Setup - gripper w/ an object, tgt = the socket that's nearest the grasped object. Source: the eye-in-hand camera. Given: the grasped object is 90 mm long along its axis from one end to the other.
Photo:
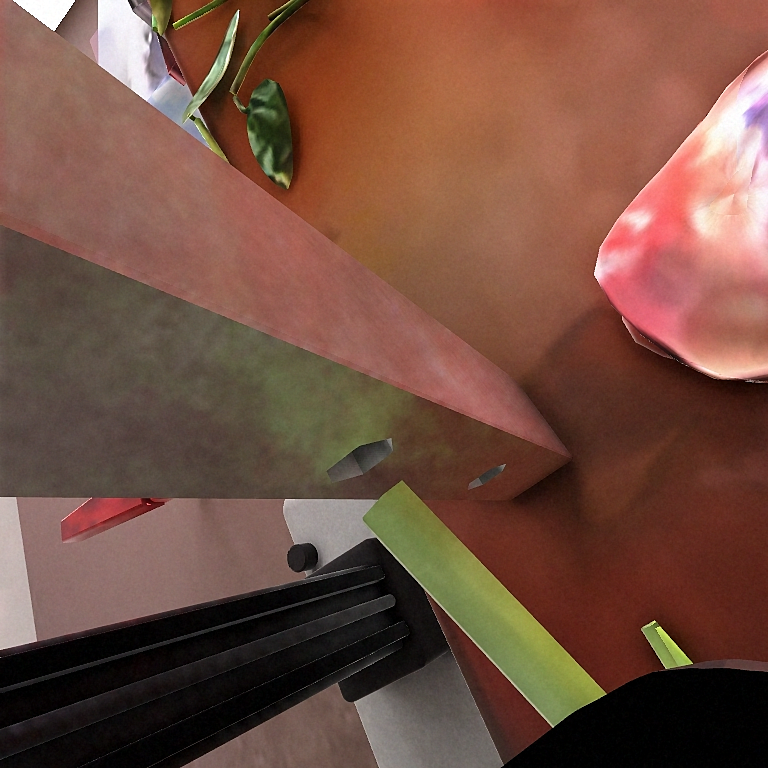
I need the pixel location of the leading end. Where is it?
x=381, y=501

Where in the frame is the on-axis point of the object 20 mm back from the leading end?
x=494, y=626

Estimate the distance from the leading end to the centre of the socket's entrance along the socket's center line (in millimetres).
6.1

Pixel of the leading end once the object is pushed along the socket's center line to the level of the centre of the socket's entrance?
x=361, y=461

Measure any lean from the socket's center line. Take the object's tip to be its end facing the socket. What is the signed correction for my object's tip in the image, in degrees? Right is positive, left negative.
14°

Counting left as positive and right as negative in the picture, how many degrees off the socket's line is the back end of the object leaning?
-14°

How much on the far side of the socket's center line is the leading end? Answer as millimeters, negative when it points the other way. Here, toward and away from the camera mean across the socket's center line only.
0.3

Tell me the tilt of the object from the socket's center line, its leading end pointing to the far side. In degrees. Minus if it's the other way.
-6

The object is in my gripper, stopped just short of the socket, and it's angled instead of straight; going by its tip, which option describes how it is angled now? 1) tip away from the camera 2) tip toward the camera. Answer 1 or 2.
2

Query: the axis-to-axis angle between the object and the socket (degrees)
15
